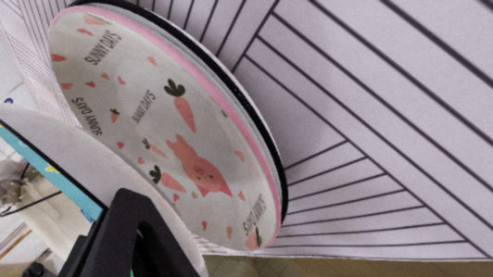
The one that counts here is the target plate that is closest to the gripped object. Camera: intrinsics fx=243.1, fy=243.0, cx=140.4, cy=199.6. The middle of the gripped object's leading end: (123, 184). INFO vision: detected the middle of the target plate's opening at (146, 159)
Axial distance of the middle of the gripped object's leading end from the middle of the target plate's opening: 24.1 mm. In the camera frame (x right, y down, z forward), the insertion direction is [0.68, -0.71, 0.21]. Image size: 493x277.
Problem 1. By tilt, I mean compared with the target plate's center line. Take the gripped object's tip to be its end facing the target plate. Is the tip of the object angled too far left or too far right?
Too far left
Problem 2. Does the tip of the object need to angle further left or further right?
Further right
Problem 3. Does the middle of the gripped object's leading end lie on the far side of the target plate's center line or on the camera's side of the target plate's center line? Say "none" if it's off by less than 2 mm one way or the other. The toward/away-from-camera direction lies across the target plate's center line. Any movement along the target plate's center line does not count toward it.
Far side
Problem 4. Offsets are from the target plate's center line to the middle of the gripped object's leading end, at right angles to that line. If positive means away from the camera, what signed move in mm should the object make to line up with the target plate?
-8.9 mm
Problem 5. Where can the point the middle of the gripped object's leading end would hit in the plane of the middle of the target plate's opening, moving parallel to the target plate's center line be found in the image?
(145, 163)
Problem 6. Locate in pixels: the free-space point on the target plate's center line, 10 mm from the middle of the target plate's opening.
(137, 168)
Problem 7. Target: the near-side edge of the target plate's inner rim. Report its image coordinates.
(210, 95)
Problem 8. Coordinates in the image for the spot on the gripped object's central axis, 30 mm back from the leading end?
(97, 214)
